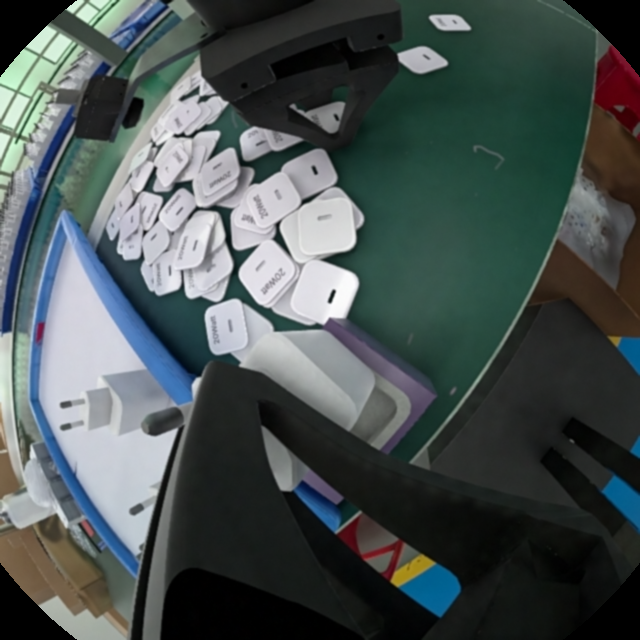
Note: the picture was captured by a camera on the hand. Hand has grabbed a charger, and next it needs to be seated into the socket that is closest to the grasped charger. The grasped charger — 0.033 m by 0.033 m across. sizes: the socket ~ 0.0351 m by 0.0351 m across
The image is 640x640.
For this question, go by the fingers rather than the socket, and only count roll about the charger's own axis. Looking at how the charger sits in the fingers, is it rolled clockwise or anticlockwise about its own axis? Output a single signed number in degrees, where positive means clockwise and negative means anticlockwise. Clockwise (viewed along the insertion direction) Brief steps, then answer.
Across its leading end, its midline runs from [295, 353] to [353, 408]
Square in the fingers, that would run from [292, 357] to [356, 404]
So it's rolled about 7° clockwise
Answer: 7
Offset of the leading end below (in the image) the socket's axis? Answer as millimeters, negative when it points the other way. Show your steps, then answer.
Leading end at [324, 380], socket at [343, 413]
Gap along the axis ≈ 2.0 mm
Pushed straight in, it lands at [325, 379]
Its miss has a component of 31.8 px toward the top of the picture
Scale that way ≈ 2.31 px/mm
Offset = 31.8 / 2.31 = 13.8 mm
Answer: -13.8
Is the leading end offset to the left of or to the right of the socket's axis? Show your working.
Leading end at [324, 380], socket at [343, 413]
Gap along the axis ≈ 2.0 mm
Pushed straight in, it lands at [325, 379]
Its miss has a component of 18.8 px to the left
Scale that way ≈ 2.35 px/mm
Offset = 18.8 / 2.35 = 8.0 mm
Answer: Left
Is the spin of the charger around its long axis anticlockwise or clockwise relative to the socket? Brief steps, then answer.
Across its leading end, its midline runs from [295, 353] to [353, 408]
Matched to the socket, that would run from [293, 356] to [356, 405]
So it's rolled about 6° clockwise
Answer: Clockwise
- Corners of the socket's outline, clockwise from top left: [334, 354], [403, 405], [352, 465], [289, 416]
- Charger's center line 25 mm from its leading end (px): [302, 395]
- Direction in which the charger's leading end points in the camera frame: [0.29, 0.02, 0.96]
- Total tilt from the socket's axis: 0 degrees
